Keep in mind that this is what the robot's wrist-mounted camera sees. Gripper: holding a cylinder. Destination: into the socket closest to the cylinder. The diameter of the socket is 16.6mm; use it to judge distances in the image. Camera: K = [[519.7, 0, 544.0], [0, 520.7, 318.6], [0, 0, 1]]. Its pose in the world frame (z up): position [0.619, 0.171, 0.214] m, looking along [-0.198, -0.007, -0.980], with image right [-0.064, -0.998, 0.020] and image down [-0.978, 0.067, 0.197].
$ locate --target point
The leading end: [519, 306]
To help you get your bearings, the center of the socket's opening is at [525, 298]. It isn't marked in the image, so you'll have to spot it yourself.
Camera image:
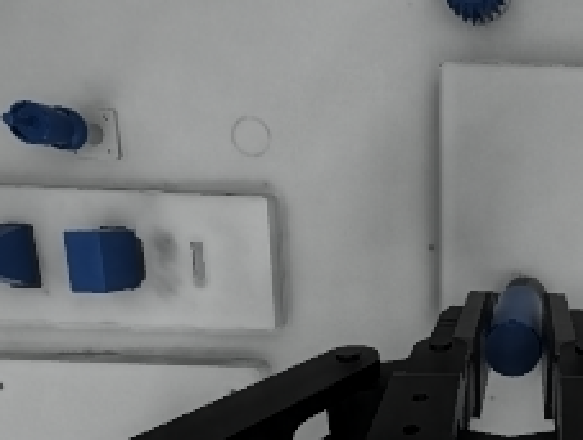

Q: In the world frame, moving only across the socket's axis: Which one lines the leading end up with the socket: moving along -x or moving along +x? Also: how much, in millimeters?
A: 1.3 mm +x
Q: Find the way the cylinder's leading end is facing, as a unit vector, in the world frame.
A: [0.06, -0.01, -1.00]
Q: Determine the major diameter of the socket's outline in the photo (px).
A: 45
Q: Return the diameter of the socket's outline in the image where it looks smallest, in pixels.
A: 44
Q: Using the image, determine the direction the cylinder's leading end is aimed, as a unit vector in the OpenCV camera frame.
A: [-0.01, -0.26, 0.97]
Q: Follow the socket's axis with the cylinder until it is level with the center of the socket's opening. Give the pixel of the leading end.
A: [520, 302]
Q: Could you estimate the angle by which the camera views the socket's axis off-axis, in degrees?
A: 9
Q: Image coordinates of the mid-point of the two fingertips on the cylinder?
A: [516, 331]
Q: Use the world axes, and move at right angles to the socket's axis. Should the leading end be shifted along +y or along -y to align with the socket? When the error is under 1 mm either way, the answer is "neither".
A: -y
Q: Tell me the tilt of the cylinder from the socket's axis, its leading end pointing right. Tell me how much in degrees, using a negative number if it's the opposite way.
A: 0
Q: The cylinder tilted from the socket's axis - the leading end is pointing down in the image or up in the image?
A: Up
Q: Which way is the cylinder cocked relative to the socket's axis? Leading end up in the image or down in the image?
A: Up
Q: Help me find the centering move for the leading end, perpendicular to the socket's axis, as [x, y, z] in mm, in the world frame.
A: [1.3, -1.9, 0.0]
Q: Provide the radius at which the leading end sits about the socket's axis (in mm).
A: 2.3
